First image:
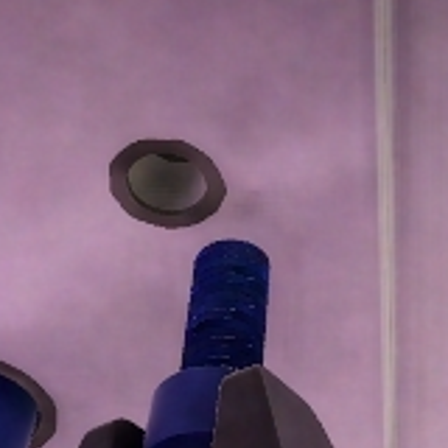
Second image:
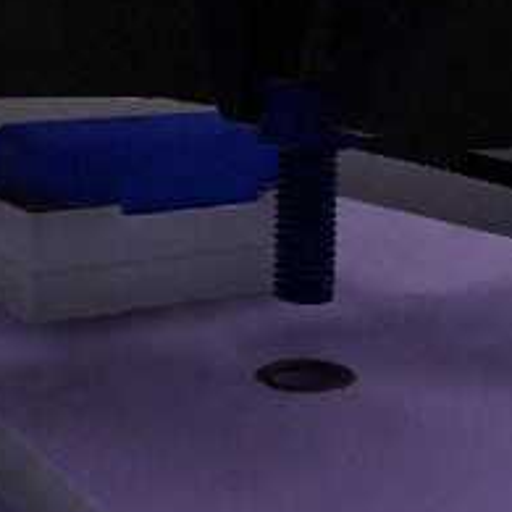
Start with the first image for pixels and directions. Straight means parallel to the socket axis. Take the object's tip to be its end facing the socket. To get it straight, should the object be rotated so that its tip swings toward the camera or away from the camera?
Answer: Away from the camera
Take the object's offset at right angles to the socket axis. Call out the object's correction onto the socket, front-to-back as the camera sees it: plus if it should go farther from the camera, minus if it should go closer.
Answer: -3 mm
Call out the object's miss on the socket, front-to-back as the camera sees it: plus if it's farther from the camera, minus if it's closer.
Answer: +3 mm
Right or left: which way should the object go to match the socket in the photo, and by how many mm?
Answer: Left, 9 mm
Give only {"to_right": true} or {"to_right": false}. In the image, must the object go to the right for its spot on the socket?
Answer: {"to_right": false}
